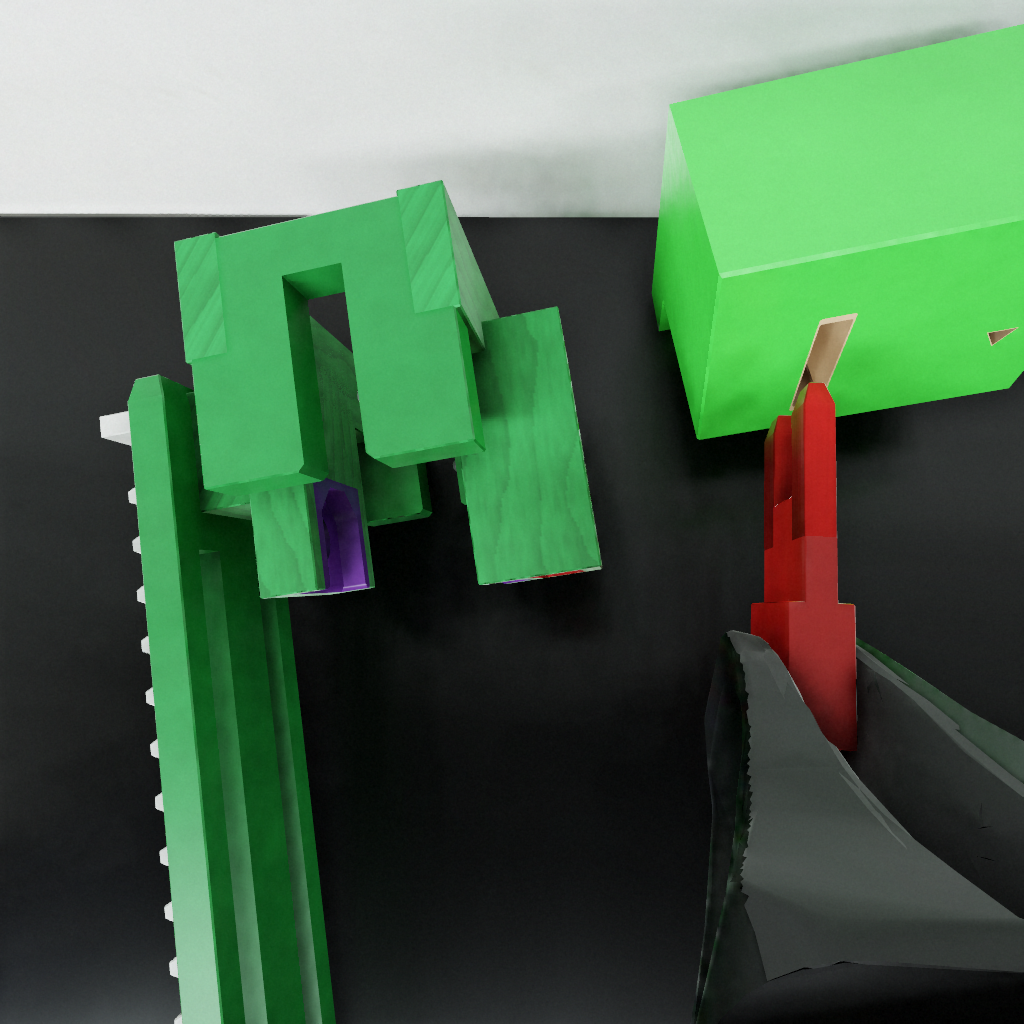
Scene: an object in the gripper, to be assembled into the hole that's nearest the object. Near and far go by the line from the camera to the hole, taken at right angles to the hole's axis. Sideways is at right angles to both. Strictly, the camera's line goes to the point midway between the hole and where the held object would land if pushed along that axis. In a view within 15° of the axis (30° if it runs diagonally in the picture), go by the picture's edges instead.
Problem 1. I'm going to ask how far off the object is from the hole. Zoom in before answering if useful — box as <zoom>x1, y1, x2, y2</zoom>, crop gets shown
<zoom>424, 280, 1024, 880</zoom>
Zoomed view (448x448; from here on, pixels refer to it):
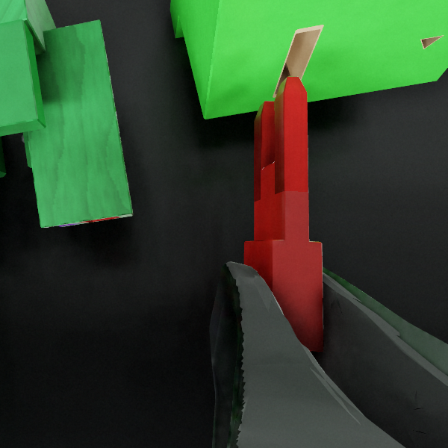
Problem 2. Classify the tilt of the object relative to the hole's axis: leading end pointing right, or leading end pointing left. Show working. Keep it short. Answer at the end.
Leading end at [277, 92]
30 mm back along its center line: [278, 215]
If it were straight, that would be at [314, 206]
The difference has a component of 38.9 px left
At about 4.78 px/mm, that's 38.9 / 4.78 = 8.1 mm
Its tail end leans asin(8.1 / 30) = 16° that way, so its leading end points right
Answer: right
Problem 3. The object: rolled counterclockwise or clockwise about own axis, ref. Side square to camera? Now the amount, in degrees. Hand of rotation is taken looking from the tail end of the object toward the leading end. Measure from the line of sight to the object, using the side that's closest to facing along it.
clockwise, 16 deg
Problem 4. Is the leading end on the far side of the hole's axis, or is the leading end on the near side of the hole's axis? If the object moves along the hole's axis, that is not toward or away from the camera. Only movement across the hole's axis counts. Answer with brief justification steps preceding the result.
Leading end at [277, 92], hole at [295, 64]
Gap along the axis ≈ 11.2 mm
Pushed straight in, it lands at [265, 55]
Its miss has a component of 19.3 px to the near side
Scale that way ≈ 2.07 px/mm
Offset = 19.3 / 2.07 = 9.3 mm
Answer: near side
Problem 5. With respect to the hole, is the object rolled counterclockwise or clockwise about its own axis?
clockwise
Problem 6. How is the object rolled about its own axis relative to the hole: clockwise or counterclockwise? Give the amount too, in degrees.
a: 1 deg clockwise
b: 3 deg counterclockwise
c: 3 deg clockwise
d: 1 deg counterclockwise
c
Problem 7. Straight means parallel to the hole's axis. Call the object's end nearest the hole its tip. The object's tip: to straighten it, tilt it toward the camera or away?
Away, by 11°.
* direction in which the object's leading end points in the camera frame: [0.05, -0.99, 0.14]
